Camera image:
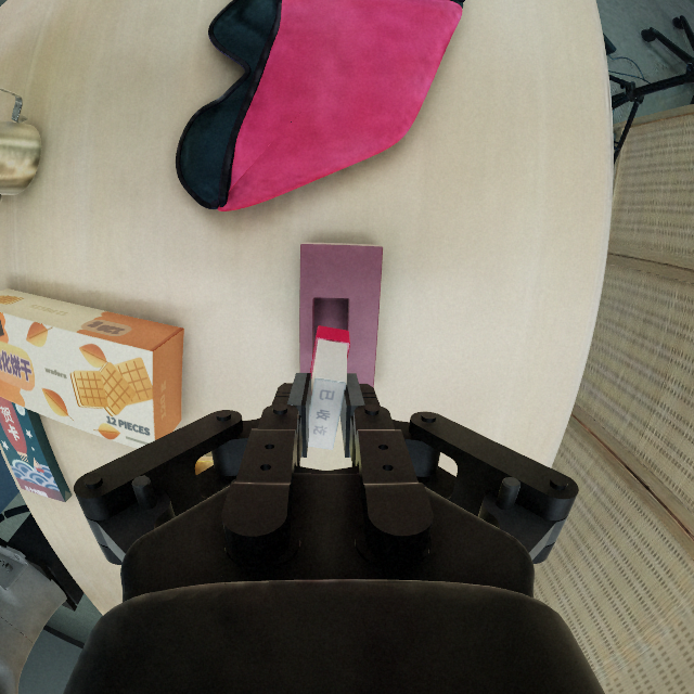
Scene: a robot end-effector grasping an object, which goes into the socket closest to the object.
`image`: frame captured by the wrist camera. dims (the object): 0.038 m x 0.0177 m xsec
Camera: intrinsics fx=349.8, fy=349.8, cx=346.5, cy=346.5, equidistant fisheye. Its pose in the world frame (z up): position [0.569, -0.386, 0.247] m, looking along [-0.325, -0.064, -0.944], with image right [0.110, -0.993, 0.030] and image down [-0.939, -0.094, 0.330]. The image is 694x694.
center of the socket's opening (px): [330, 330]
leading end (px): [328, 359]
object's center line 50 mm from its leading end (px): [325, 399]
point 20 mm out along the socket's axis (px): [329, 340]
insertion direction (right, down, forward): [-0.03, -0.33, 0.94]
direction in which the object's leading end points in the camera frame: [-0.03, -0.32, 0.95]
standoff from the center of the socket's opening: 33.3 mm
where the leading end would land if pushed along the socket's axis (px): [329, 341]

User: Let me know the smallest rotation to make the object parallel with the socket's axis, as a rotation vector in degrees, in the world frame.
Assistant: [0, -1, 0]

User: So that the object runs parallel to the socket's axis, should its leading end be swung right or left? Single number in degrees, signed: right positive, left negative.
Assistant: 0

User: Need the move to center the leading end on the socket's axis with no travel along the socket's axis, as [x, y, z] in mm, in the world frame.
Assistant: [7.2, -0.1, 0.0]

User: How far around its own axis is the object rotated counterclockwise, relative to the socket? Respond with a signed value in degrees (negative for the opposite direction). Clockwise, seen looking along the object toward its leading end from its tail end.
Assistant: -8

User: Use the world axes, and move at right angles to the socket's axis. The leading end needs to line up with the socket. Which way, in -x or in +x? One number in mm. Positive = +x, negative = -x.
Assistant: 7.2

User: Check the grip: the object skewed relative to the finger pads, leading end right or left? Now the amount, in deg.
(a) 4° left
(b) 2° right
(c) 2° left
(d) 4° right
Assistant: b

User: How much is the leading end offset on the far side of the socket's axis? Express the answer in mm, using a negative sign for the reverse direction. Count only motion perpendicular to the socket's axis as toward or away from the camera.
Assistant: 7.2

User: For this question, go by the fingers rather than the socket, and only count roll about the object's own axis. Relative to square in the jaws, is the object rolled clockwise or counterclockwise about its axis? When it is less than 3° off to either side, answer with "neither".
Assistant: clockwise

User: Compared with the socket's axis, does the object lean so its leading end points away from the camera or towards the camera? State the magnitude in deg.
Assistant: away, 1°
